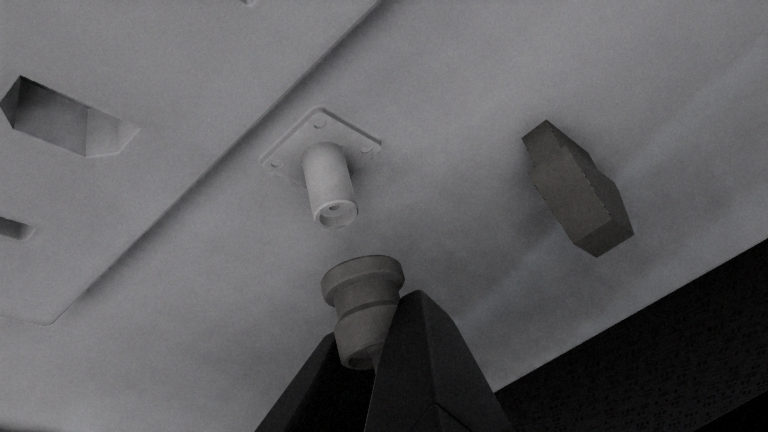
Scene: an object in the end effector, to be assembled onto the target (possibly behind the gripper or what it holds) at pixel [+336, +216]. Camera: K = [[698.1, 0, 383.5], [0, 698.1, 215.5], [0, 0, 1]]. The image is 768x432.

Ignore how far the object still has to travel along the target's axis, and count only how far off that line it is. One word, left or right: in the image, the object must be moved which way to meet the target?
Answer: left

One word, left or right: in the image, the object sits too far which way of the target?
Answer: right

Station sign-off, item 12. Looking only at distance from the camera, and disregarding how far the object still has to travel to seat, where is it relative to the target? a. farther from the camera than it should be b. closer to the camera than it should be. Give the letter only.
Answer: a

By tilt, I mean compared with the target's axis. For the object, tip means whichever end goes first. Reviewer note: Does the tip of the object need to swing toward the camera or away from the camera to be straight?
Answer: The tip needs to swing 8° away from the camera.
